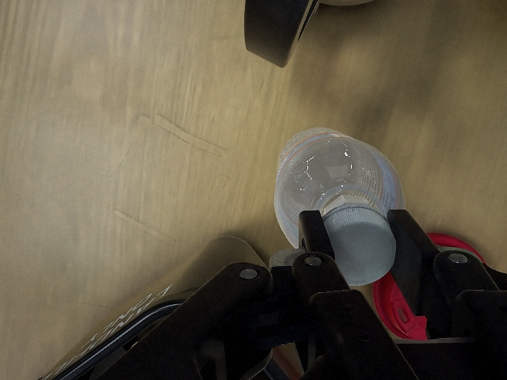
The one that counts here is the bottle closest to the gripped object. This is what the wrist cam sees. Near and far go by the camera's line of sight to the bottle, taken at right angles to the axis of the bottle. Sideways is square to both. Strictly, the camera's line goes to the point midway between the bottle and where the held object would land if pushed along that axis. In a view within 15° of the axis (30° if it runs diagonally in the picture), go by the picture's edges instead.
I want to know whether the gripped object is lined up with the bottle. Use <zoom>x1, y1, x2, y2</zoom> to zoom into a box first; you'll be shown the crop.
<zoom>280, 180, 410, 310</zoom>
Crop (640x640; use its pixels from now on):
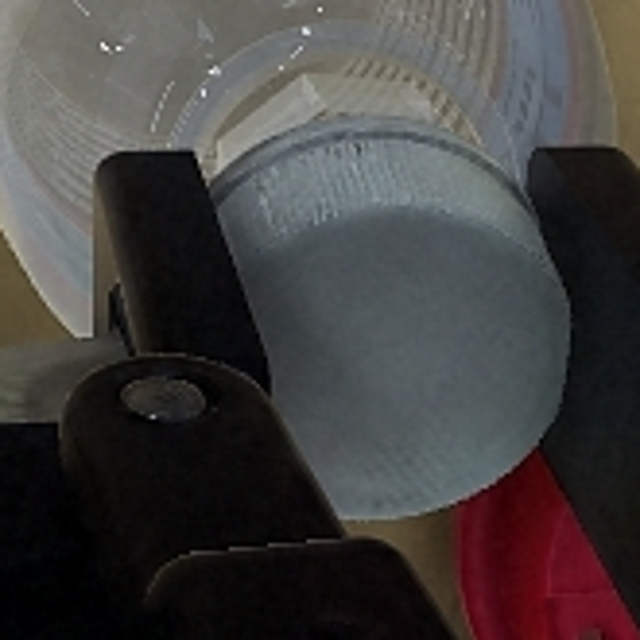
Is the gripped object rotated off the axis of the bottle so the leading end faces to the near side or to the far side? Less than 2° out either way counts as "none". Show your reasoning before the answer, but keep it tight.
If it were straight, the gripped object would be seen about 18° from end-on
It's seen about 33° from end-on
Its tail end leans 33 - 18 = 15° to the far side, so its leading end points to the near side
Final answer: near side
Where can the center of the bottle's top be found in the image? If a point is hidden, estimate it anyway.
(357, 229)
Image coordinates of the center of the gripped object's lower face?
(352, 281)
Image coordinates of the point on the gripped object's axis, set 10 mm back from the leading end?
(378, 353)
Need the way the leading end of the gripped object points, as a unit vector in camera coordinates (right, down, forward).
[0.01, -0.43, 0.90]
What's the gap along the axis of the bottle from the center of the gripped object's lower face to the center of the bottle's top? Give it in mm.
11.4 mm
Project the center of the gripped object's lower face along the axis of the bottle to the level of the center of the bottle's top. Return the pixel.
(332, 241)
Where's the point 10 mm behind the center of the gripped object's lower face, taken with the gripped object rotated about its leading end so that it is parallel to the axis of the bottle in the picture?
(373, 319)
